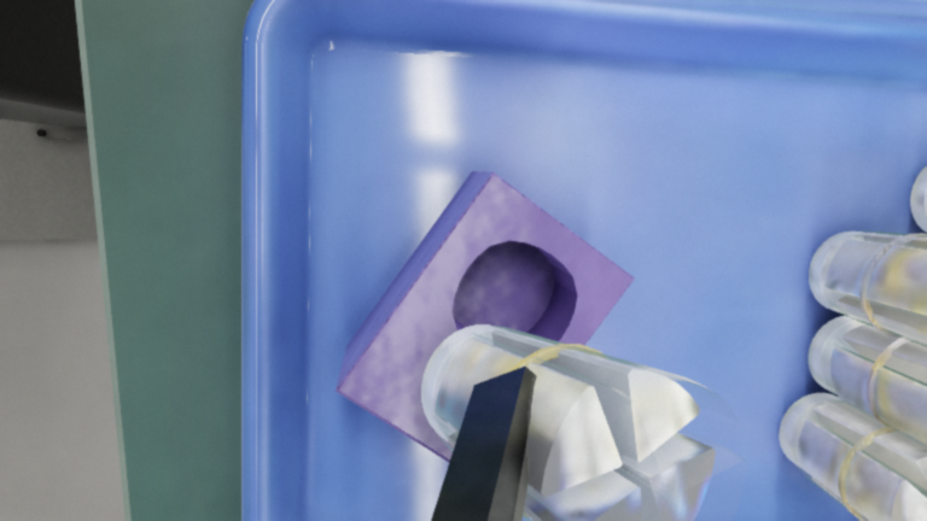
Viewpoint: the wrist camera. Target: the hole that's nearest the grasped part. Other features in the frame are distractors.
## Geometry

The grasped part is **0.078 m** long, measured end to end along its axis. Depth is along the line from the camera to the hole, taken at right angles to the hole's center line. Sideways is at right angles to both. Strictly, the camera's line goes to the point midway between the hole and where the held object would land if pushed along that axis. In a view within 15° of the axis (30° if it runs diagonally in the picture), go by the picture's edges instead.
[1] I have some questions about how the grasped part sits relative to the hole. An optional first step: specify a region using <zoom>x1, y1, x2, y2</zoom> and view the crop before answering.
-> <zoom>320, 11, 830, 521</zoom>
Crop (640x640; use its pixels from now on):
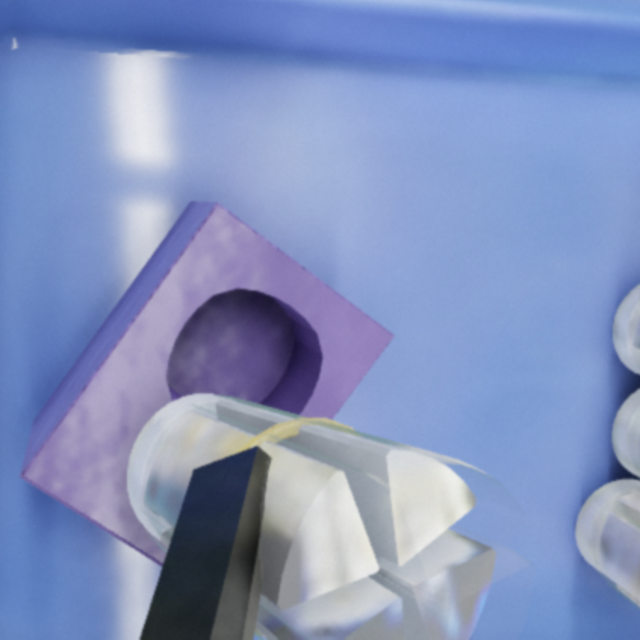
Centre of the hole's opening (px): (245, 367)
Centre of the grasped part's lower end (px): (195, 467)
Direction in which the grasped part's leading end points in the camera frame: [-0.45, -0.08, 0.89]
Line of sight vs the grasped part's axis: 32°
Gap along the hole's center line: 21.8 mm
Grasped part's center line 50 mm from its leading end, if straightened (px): (234, 566)
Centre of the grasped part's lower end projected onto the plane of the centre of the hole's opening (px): (184, 439)
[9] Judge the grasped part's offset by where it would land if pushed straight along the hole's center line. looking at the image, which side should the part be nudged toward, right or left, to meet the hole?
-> right
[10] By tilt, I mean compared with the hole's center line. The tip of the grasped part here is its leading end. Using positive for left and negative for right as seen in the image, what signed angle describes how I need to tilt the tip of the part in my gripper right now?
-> -19°
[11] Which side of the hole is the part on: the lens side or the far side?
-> the far side
